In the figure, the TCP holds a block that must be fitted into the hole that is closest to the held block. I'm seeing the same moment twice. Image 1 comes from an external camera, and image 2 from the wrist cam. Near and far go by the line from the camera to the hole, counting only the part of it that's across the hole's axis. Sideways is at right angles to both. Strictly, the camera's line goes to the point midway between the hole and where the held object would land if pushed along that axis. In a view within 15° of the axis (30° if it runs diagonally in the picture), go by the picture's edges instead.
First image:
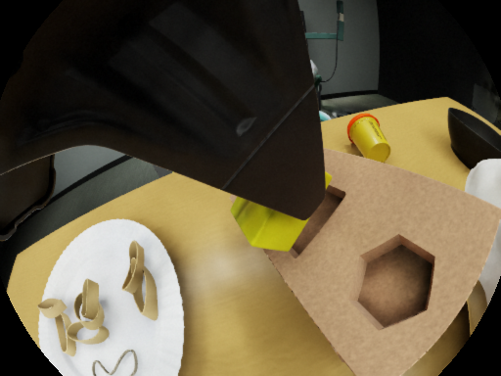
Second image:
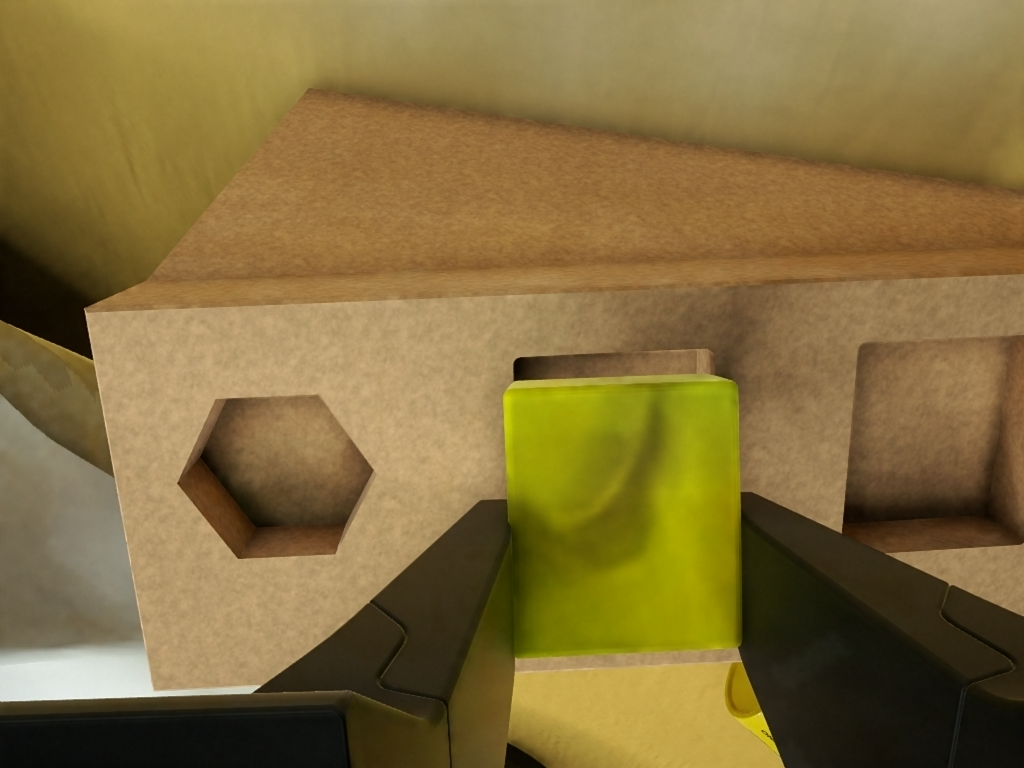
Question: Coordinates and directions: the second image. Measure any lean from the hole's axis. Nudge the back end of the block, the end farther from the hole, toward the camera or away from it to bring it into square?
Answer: Away from it
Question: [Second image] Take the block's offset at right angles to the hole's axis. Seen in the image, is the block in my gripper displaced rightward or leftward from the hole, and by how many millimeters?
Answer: Leftward, 2 mm
